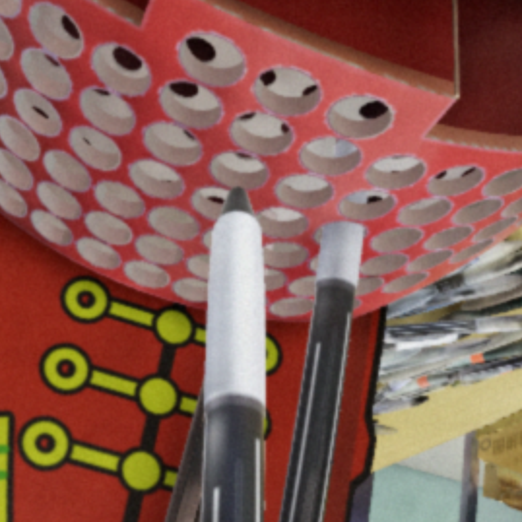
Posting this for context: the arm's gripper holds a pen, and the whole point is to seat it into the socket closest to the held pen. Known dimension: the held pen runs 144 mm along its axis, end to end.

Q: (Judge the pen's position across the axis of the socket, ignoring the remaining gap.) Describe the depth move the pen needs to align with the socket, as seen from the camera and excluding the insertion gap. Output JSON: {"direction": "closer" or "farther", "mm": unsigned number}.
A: {"direction": "farther", "mm": 3.2}

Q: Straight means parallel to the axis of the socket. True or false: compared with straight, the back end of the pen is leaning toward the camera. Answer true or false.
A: true

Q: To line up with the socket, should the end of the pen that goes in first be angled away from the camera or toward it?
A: toward

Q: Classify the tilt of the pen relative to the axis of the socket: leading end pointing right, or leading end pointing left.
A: left

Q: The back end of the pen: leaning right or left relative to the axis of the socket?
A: right

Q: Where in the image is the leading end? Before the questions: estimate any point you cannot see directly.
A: [237, 190]

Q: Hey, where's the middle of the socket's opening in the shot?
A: [238, 170]

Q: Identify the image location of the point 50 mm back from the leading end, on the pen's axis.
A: [235, 375]

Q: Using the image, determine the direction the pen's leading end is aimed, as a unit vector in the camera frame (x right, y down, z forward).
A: [0.04, -0.74, 0.67]

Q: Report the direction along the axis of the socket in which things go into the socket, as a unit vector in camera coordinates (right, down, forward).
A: [0.18, -0.86, 0.47]

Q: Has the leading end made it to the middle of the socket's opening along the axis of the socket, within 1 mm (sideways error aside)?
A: no

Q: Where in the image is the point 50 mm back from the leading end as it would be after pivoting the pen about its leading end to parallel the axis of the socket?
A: [194, 401]

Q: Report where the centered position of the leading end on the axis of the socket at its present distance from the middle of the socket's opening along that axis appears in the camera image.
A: [232, 198]

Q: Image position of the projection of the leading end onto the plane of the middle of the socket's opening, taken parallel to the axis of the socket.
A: [242, 163]
